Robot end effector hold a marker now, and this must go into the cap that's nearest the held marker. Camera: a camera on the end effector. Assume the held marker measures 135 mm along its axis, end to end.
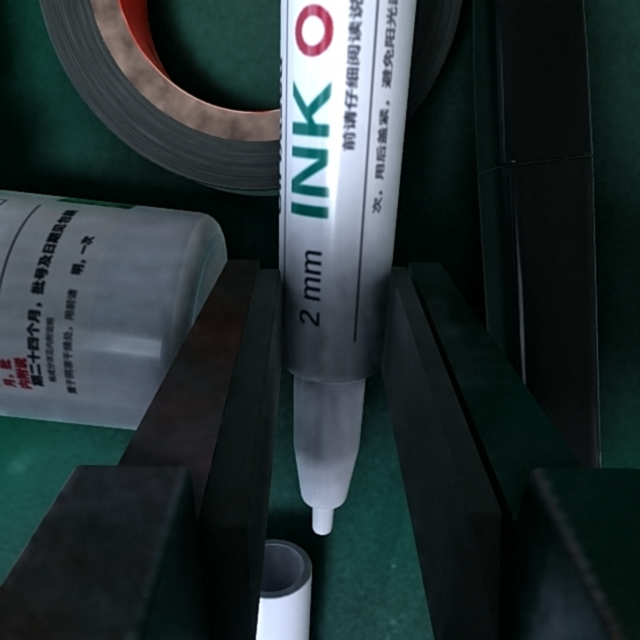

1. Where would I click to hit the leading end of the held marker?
(322, 532)
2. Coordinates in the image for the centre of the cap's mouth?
(271, 566)
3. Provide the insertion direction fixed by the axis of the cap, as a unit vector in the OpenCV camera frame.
[-0.03, 0.95, 0.32]
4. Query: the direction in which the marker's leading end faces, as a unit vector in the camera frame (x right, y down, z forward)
[-0.04, 0.92, 0.39]
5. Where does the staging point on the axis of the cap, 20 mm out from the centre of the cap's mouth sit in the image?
(272, 472)
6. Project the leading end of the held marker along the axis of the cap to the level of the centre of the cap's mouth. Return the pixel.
(319, 593)
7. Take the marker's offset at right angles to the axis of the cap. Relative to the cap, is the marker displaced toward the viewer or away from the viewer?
Toward the viewer
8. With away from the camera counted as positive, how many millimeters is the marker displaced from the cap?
-6 mm
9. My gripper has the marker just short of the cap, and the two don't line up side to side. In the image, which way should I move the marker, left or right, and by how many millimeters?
Left, 9 mm
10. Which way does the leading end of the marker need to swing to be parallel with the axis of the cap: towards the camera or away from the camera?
towards
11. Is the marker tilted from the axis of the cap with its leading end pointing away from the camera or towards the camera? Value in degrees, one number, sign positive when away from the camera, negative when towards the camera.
4
